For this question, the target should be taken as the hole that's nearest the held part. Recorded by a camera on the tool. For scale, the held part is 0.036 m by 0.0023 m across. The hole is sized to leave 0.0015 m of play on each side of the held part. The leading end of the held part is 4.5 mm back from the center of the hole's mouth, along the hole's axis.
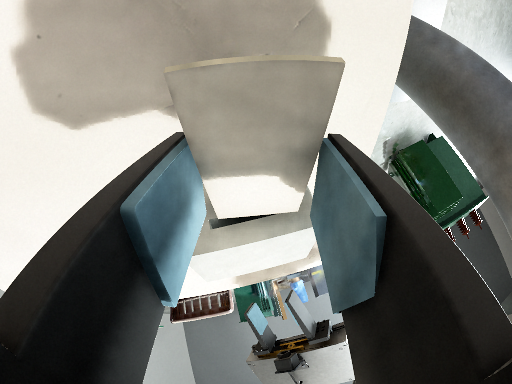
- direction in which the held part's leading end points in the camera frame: [0.01, 0.48, 0.88]
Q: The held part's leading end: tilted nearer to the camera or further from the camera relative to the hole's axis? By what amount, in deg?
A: further, 5°
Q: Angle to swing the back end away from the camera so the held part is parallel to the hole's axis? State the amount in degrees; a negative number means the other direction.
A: 5
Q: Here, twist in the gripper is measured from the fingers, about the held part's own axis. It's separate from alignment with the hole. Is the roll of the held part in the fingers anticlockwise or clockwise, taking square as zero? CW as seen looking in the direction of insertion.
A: anticlockwise
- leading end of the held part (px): (258, 212)
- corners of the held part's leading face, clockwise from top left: (218, 214), (296, 206), (297, 211), (218, 218)
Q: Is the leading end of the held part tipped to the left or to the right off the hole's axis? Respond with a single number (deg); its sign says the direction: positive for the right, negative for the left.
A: 0
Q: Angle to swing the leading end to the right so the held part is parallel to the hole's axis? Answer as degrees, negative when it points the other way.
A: 0
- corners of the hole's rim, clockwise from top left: (208, 219), (287, 201), (291, 210), (210, 229)
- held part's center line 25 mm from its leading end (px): (257, 184)
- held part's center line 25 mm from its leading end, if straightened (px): (257, 179)
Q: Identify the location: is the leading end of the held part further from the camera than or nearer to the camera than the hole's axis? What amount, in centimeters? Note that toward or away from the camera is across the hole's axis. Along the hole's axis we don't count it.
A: nearer, 0.1 cm
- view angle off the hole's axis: 28°
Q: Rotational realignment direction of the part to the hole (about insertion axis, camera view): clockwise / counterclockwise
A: counterclockwise
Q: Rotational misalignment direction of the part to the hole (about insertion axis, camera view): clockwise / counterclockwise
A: clockwise
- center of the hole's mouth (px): (250, 215)
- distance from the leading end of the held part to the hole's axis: 0.4 cm
